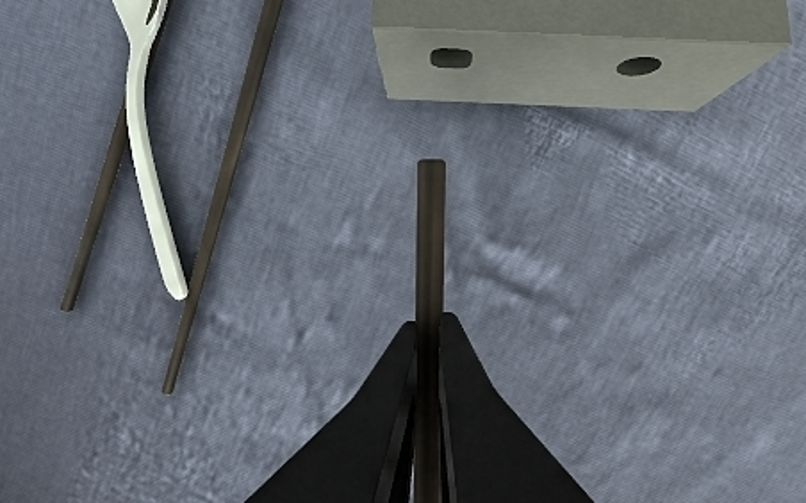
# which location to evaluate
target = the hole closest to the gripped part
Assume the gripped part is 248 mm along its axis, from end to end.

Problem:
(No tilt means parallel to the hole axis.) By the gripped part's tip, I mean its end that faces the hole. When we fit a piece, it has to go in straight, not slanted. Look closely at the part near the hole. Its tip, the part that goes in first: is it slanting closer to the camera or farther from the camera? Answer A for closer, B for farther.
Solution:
A
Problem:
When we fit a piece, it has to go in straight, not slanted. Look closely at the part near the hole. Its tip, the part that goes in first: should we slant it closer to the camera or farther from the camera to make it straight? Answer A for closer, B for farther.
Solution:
B
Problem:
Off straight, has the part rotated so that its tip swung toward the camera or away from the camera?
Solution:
Toward the camera
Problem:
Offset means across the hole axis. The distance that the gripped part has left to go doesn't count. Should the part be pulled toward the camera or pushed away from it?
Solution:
pushed
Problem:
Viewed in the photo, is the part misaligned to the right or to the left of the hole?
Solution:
Left
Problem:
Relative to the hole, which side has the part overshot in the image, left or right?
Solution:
Left
